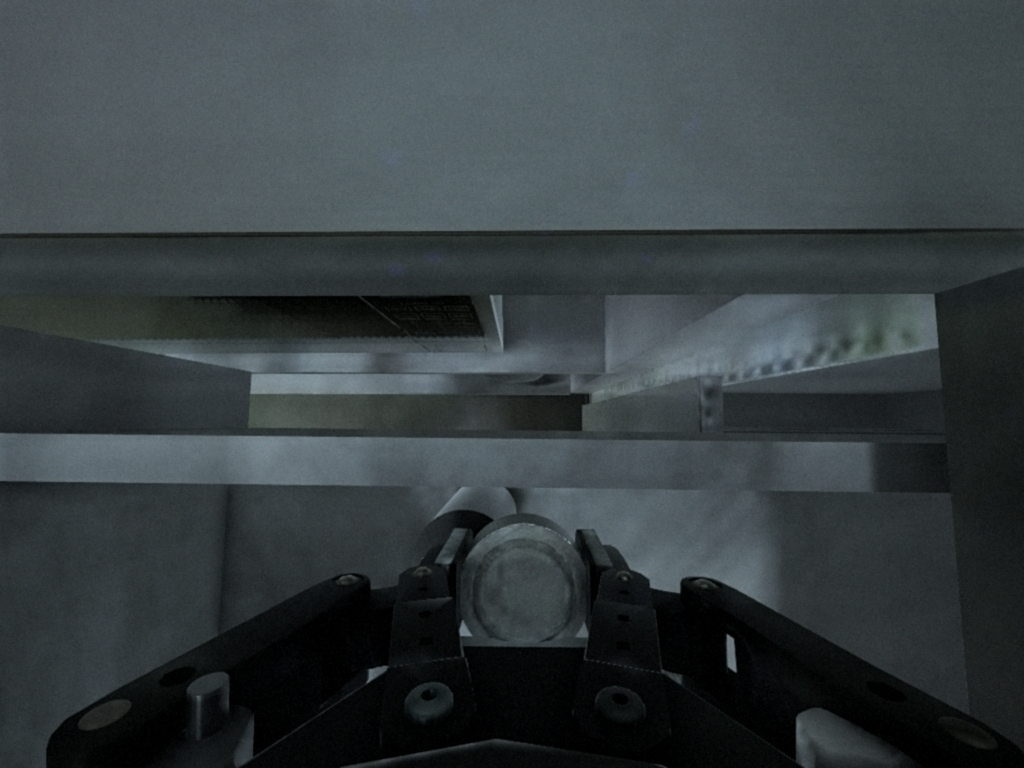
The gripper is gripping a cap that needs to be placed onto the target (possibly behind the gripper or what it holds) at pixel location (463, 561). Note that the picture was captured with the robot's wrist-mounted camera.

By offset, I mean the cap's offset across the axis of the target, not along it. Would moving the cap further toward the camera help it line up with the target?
No
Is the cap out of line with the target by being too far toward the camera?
Yes
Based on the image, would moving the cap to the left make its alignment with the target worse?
No
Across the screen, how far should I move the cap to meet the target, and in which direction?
22 mm to the left
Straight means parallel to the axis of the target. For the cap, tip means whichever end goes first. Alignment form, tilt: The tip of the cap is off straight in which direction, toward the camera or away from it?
The tip is off straight by 3° toward the camera.
